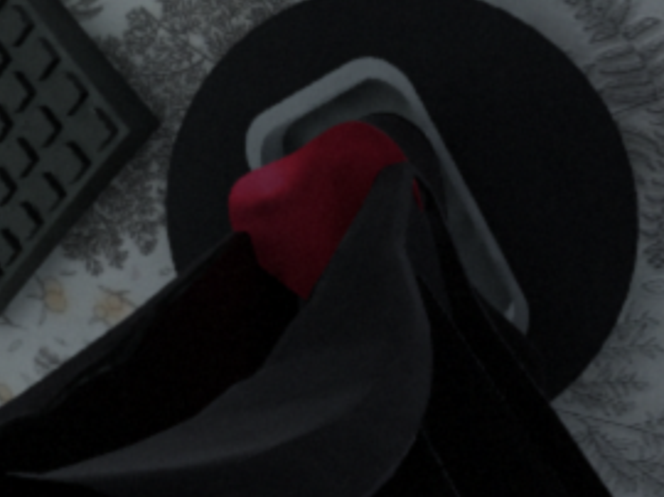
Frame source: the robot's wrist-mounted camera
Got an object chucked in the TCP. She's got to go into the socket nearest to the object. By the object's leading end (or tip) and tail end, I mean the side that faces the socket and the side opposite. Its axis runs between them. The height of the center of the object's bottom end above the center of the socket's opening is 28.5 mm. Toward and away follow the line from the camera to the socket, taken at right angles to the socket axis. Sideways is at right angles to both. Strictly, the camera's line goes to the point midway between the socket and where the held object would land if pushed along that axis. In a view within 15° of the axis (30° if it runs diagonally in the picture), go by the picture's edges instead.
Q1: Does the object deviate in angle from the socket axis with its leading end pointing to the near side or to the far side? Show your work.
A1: If it were straight, the object would be seen about 24° from end-on
It's seen about 19° from end-on
Its tail end leans 24 - 19 = 5° to the near side, so its leading end points to the far side
Answer: far side
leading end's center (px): (402, 297)
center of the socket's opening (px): (386, 237)
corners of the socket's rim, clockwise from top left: (245, 143), (387, 62), (529, 329), (382, 389)
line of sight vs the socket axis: 20 degrees
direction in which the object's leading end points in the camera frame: [0.26, -0.02, 0.97]
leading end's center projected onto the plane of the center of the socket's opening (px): (422, 256)
